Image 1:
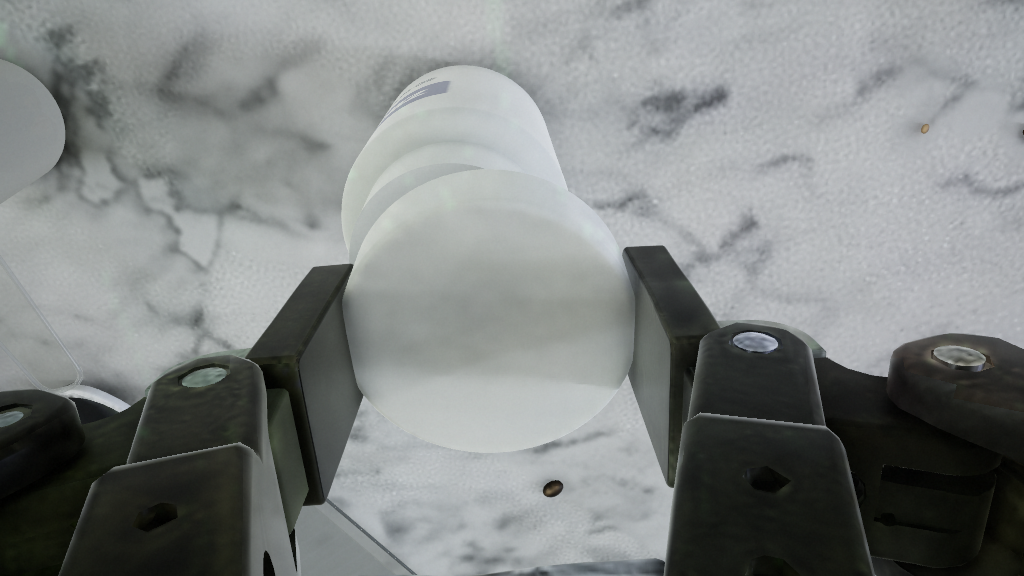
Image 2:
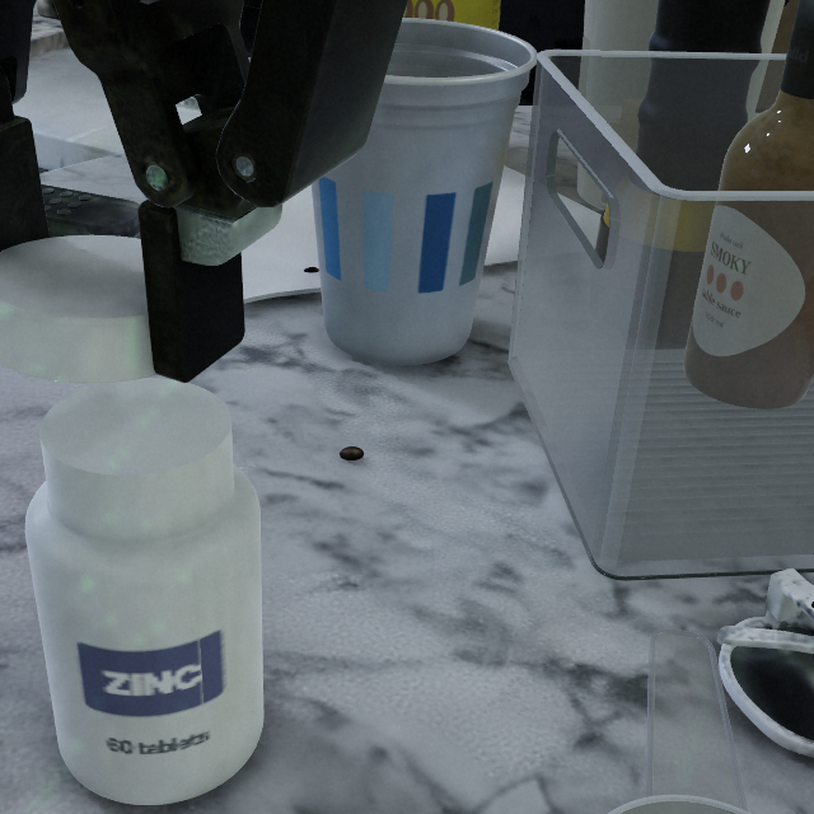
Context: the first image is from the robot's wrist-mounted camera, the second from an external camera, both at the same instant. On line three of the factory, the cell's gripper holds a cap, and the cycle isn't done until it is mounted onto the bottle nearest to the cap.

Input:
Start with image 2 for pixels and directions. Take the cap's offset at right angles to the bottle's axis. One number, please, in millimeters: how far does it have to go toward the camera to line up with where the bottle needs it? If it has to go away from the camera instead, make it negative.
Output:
+4 mm

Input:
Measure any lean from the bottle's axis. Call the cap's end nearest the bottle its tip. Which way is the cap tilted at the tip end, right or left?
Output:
Left

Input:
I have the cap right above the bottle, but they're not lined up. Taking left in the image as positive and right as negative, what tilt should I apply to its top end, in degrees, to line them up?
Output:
3°

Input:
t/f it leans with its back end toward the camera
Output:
false

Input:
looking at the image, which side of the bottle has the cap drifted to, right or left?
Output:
left
